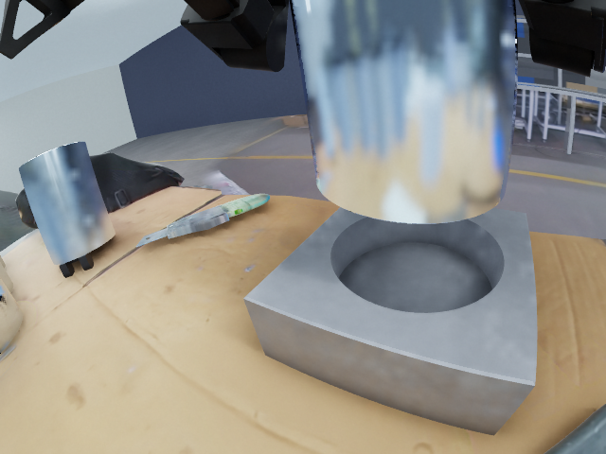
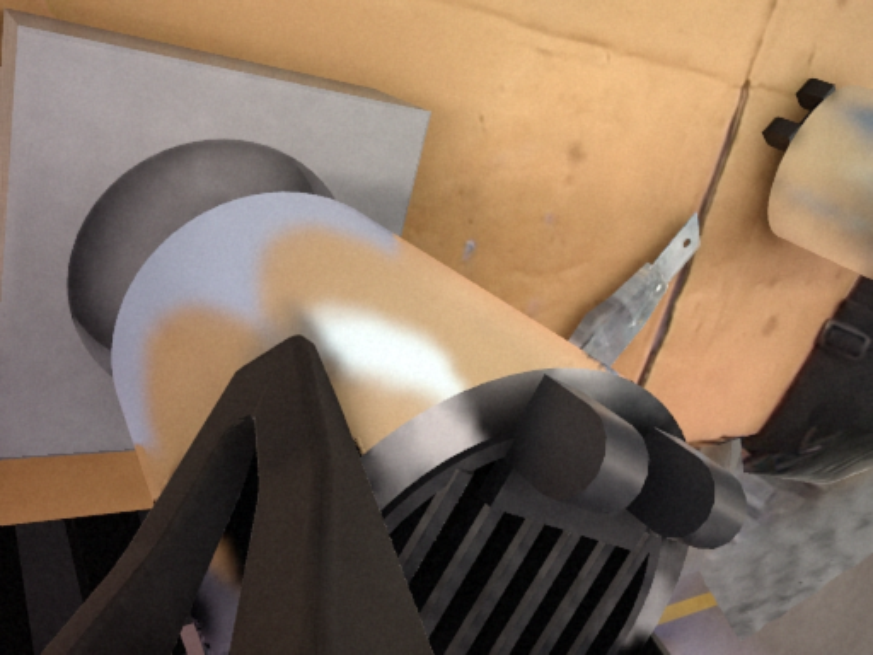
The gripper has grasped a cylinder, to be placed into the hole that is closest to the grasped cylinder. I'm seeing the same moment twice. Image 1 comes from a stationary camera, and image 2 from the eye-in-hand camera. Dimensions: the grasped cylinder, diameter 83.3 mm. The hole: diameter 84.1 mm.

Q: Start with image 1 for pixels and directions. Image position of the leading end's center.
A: [411, 172]

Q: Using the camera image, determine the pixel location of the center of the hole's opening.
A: [418, 248]

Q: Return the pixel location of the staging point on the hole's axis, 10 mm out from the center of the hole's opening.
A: [419, 230]

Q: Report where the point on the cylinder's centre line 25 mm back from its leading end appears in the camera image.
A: [411, 116]

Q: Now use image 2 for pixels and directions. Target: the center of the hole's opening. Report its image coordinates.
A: [222, 281]

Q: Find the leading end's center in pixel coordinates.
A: [278, 345]

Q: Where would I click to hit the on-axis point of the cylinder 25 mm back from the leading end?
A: [311, 385]

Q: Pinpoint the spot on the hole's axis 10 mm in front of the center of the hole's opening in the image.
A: [232, 293]

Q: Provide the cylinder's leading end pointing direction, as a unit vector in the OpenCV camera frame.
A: [-0.48, -0.37, 0.80]

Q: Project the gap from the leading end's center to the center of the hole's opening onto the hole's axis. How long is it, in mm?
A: 35.8 mm

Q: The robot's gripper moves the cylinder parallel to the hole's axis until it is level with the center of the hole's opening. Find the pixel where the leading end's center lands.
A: [237, 294]

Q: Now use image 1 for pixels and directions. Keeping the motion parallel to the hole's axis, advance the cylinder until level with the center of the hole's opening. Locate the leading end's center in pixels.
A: [410, 242]

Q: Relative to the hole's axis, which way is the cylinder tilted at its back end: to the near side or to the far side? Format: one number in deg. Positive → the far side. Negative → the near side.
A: -3

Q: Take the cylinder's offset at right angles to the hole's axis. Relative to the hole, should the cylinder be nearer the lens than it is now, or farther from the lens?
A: Nearer

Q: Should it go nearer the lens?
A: Yes

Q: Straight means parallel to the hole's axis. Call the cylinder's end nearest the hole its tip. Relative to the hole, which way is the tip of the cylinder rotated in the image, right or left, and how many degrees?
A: Left, 2 degrees

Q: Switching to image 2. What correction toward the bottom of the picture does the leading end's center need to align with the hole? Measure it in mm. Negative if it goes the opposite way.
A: -5.4

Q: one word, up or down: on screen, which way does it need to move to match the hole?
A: up

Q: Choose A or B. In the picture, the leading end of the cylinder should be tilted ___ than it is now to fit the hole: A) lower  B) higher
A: B
